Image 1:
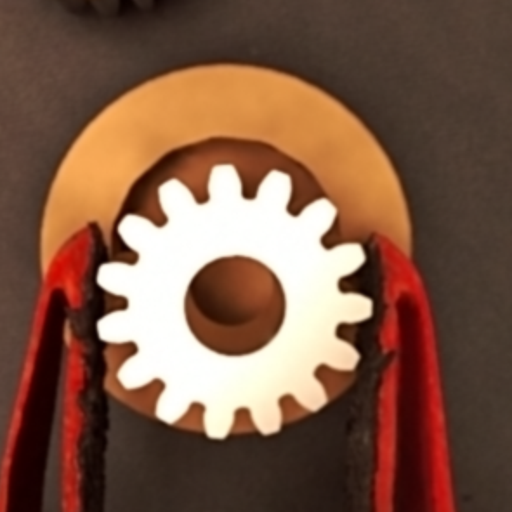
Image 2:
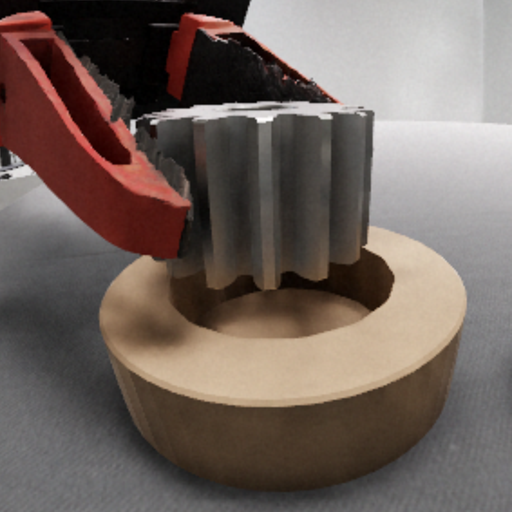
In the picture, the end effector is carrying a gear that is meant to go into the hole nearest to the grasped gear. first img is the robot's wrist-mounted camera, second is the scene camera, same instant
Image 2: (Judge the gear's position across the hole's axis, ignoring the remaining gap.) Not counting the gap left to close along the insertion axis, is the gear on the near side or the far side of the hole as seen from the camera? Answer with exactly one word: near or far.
far

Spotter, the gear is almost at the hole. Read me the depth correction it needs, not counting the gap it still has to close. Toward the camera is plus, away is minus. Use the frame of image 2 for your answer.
+2.5 mm

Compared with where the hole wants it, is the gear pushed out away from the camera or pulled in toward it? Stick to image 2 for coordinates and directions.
Pushed out

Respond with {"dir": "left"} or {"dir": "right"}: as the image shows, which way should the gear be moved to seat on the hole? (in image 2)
{"dir": "right"}

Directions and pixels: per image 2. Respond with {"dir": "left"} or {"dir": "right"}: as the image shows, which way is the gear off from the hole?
{"dir": "left"}

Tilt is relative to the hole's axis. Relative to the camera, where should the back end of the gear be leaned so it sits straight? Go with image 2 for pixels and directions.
Away from the camera

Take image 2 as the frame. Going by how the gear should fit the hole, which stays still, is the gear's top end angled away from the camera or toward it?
The top end is angled 2 degrees toward the camera.
